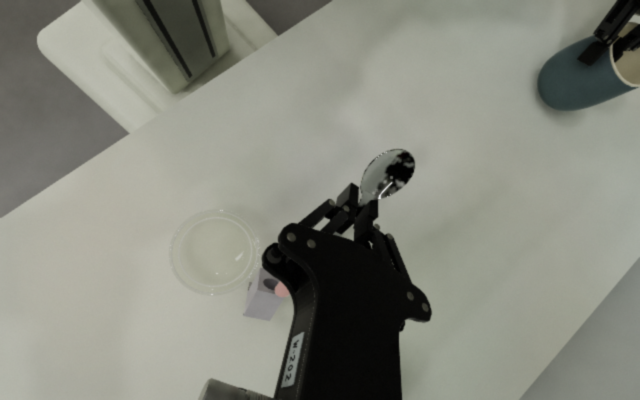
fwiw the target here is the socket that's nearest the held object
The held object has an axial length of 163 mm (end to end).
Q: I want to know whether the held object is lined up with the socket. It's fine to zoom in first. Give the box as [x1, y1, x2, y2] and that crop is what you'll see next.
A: [220, 240, 320, 340]
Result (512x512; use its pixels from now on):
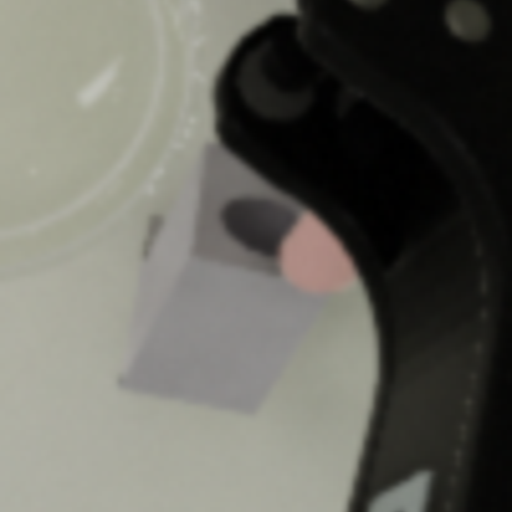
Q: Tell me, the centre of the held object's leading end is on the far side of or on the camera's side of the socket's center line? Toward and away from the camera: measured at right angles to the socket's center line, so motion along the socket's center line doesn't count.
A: Camera's side
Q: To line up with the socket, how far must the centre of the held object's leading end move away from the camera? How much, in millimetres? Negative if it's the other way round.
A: +7
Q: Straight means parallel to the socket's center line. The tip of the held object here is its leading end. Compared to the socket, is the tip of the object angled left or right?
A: Left.
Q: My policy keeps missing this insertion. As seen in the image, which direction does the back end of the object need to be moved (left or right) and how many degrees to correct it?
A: Left, 7.6 degrees
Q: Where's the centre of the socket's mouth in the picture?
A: [266, 226]
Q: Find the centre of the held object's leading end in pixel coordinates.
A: [303, 277]
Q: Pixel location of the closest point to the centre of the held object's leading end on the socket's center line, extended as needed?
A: [269, 220]
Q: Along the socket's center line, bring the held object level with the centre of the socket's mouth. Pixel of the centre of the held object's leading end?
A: [299, 283]
